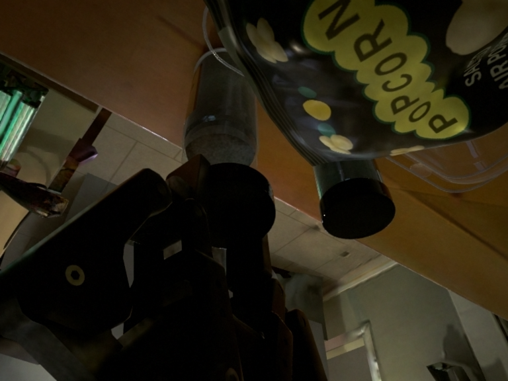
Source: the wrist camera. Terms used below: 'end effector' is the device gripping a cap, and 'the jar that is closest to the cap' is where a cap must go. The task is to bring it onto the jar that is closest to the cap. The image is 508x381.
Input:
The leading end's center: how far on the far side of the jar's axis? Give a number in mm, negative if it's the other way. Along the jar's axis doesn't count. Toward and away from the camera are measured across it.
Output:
6.1

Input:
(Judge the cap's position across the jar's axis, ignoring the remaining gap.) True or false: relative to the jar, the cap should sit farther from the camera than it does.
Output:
False

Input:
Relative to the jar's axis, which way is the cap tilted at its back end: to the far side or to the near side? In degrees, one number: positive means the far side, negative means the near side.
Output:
-8

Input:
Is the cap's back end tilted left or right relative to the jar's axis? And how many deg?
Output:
Right, 1 degree
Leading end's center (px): (228, 199)
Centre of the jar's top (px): (220, 153)
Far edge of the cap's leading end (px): (227, 231)
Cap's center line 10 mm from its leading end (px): (228, 213)
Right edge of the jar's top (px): (254, 155)
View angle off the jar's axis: 41 degrees
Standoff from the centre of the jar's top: 27.5 mm
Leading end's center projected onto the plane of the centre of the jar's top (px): (229, 162)
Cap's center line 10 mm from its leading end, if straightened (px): (228, 215)
